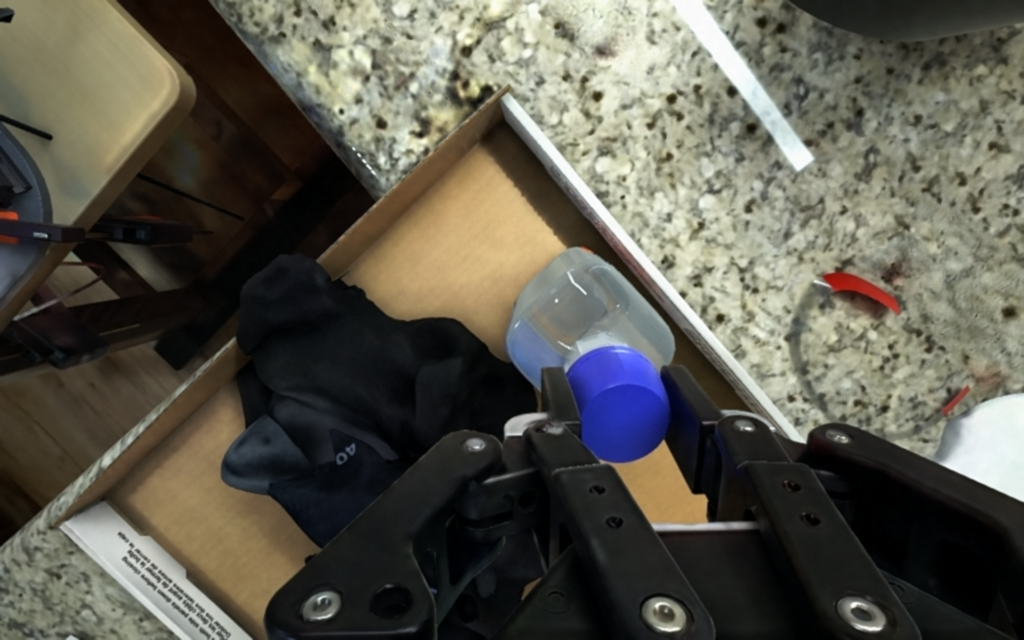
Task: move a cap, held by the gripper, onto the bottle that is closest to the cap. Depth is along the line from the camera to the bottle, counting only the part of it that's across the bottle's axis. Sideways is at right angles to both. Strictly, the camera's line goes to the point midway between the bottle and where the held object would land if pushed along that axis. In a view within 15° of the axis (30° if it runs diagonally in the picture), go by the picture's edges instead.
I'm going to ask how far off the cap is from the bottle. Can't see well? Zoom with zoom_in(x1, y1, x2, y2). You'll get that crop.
zoom_in(510, 300, 680, 470)
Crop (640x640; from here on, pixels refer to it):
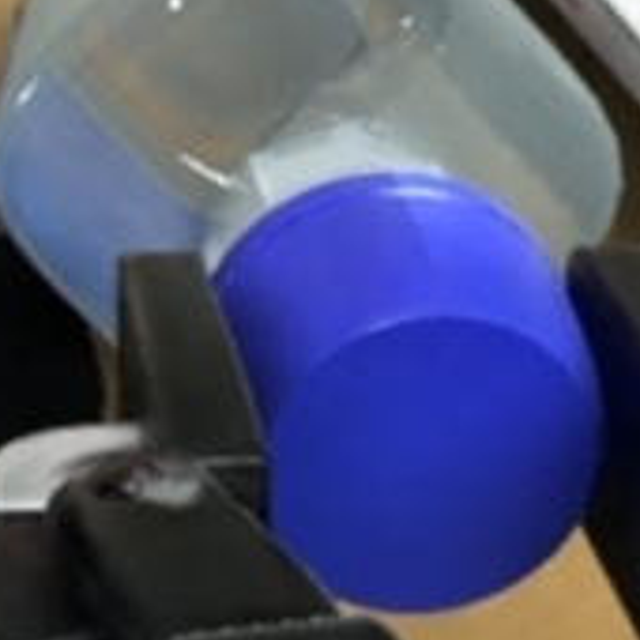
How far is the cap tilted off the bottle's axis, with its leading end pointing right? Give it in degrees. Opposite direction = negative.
0
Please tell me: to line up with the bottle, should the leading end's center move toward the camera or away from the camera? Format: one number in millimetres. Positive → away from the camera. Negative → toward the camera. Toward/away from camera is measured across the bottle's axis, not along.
0.4
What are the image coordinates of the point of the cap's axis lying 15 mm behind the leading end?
(412, 426)
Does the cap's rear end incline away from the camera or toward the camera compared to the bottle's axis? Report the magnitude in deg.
9° away
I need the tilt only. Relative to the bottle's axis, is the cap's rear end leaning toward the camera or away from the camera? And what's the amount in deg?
9° away
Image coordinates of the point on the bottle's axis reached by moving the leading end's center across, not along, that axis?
(378, 344)
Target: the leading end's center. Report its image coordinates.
(374, 341)
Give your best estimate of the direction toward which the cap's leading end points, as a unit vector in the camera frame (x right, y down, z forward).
[-0.03, -0.32, 0.95]
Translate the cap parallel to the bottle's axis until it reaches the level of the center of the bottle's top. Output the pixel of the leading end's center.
(354, 295)
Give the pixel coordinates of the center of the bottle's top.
(358, 298)
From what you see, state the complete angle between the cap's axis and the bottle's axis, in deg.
9
